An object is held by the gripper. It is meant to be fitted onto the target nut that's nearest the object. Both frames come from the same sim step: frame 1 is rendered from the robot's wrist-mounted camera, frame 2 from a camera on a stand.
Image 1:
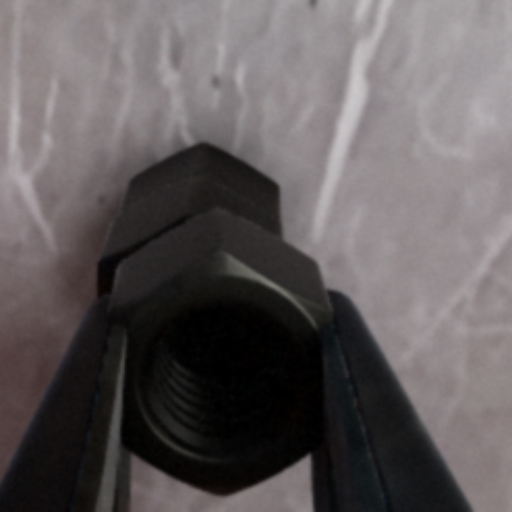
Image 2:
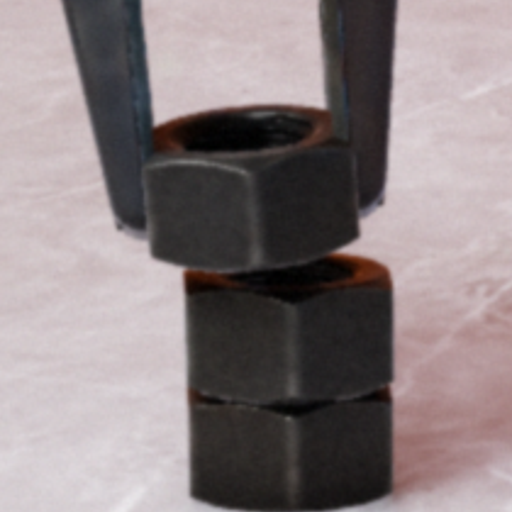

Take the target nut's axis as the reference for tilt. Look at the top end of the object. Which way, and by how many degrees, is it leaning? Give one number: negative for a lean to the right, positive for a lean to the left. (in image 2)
+4°
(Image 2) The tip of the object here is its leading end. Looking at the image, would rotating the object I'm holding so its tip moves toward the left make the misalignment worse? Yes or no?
No
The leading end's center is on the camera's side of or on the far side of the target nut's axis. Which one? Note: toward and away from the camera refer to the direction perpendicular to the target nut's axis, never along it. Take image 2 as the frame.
camera's side
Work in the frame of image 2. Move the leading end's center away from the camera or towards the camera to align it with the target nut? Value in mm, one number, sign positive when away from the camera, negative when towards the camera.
3.9
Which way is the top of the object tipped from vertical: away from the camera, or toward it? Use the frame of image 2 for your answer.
toward
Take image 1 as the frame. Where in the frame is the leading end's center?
(218, 314)
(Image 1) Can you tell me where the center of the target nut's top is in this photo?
(189, 319)
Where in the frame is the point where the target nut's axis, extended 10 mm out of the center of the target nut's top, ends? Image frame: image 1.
(181, 375)
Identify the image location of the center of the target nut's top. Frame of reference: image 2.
(286, 270)
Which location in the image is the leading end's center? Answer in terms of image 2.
(253, 241)
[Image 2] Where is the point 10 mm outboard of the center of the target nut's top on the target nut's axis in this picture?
(285, 183)
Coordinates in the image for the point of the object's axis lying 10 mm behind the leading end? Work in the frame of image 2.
(246, 156)
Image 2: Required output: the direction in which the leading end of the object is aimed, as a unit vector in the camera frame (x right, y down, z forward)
[0.08, 0.96, 0.28]
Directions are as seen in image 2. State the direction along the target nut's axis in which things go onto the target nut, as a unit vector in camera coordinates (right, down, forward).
[0.01, 0.98, 0.19]
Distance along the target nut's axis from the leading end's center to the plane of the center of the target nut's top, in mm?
4.1 mm
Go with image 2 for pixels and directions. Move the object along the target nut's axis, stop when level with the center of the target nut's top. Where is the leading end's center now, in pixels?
(254, 277)
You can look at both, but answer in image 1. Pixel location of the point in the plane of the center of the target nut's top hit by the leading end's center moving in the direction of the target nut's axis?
(220, 293)
